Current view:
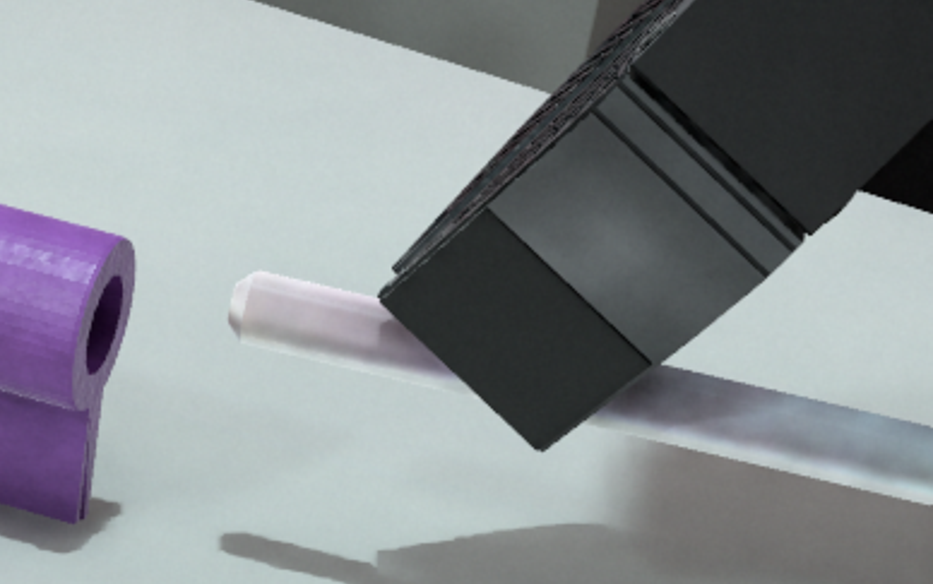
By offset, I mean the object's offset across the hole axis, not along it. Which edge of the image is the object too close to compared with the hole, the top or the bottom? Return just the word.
top

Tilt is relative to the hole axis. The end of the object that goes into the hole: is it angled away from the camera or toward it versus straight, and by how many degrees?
Toward the camera, 5°

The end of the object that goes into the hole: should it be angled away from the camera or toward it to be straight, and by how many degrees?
Away from the camera, 5°

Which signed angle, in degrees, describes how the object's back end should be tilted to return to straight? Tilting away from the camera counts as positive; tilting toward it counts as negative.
-5°

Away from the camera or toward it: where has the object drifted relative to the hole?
Away from it

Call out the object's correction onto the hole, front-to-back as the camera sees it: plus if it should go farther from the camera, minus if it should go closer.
-6.1 mm

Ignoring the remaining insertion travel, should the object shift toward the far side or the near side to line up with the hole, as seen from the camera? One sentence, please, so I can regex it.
It should shift toward the near side.

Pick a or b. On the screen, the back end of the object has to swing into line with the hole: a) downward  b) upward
a

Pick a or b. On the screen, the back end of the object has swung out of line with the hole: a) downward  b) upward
b

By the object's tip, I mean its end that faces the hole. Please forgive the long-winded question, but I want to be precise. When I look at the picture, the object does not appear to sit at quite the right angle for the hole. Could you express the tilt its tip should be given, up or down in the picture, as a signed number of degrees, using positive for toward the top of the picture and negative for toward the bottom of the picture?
+2°
